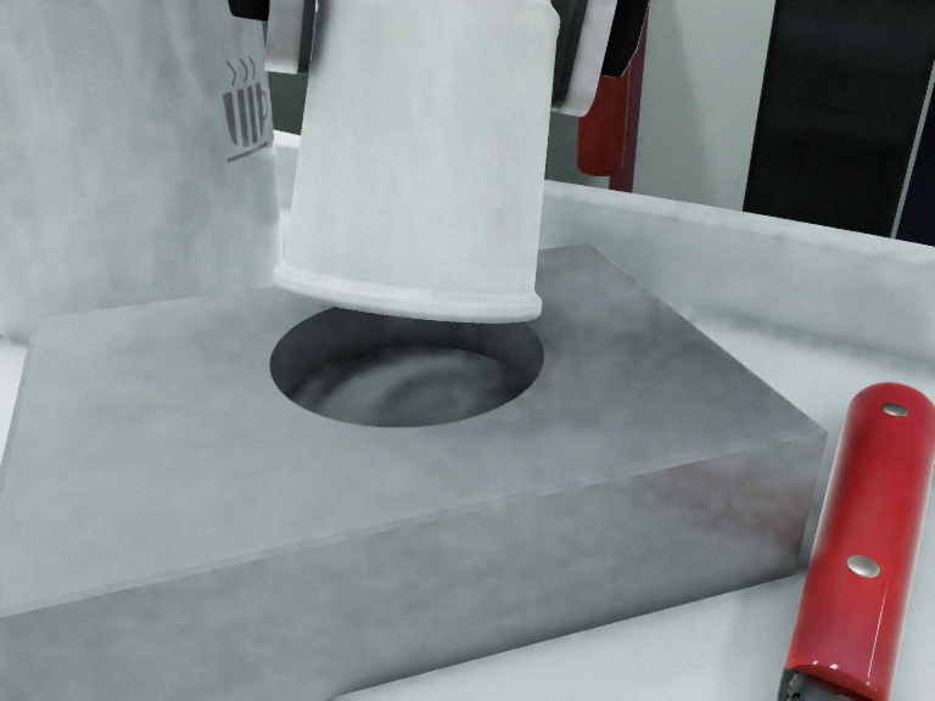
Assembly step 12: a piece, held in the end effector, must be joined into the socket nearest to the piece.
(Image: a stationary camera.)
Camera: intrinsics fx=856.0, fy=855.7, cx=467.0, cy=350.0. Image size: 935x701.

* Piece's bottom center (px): (408, 298)
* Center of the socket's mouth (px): (407, 351)
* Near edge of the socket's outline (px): (410, 427)
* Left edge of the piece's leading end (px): (273, 283)
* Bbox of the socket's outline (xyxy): [270, 294, 543, 427]
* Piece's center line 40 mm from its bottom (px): (435, 56)
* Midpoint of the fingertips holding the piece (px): (424, 95)
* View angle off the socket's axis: 61 deg
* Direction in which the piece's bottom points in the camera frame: [-0.12, 0.98, 0.17]
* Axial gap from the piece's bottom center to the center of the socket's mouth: 11 mm
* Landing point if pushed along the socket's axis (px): (410, 353)

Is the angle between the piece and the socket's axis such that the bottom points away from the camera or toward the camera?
Toward

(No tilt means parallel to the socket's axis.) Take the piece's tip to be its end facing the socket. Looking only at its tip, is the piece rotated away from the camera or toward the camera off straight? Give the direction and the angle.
Toward the camera, 18°

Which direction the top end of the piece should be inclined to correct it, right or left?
It should be inclined to the left.

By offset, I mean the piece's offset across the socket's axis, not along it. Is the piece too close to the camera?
Yes.

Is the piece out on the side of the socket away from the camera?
No
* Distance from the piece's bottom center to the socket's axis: 1 mm
